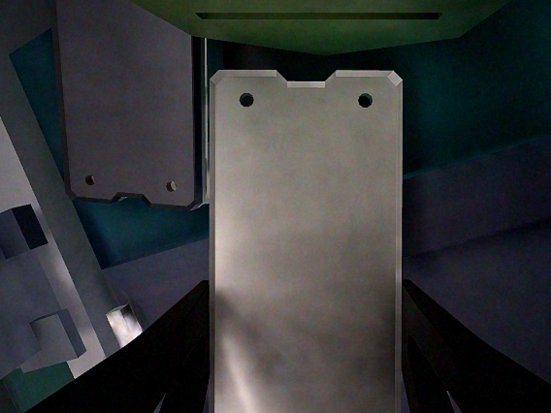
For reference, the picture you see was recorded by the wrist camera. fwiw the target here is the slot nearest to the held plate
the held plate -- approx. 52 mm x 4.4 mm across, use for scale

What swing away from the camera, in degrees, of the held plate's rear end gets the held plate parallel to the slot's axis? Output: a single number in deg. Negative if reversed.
+11
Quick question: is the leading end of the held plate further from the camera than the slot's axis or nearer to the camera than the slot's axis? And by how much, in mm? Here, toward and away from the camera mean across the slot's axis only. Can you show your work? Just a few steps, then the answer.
Leading end at (306, 71), slot at (315, 16)
Gap along the axis ≈ 9.3 mm
Pushed straight in, it lands at (307, 35)
Its miss has a component of 19.2 px further from the camera
Scale that way ≈ 0.98 px/mm
Offset = 19.2 / 0.98 = 19.6 mm
Final answer: 19.6 mm further
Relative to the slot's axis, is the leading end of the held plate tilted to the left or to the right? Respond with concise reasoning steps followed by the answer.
Leading end at (306, 71)
50 mm back along its center line: (305, 255)
If it were straight, that would be at (300, 247)
The difference has a component of 4.7 px to the right
At about 3.51 px/mm, that's 4.7 / 3.51 = 1.3 mm
Its rear end leans asin(1.3 / 50) = 1° that way, so its leading end points to the left
Final answer: Left
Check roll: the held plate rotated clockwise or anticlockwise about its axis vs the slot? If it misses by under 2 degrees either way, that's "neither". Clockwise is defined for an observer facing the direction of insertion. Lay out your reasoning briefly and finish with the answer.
Across its leading end, its midline runs from (214, 71) to (396, 71)
Matched to the slot, that would run from (217, 74) to (398, 68)
So it's rolled about 6° clockwise
Final answer: Clockwise
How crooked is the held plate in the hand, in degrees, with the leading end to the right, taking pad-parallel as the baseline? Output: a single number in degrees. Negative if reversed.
0
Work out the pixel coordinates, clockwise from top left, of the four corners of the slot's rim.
(193, 12), (444, 12), (437, 19), (202, 19)
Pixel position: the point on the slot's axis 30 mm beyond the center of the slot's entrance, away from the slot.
(311, 154)
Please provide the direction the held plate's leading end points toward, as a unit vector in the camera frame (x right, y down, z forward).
[0.00, -1.00, -0.01]
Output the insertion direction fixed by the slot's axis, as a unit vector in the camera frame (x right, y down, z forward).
[0.03, -0.98, -0.19]
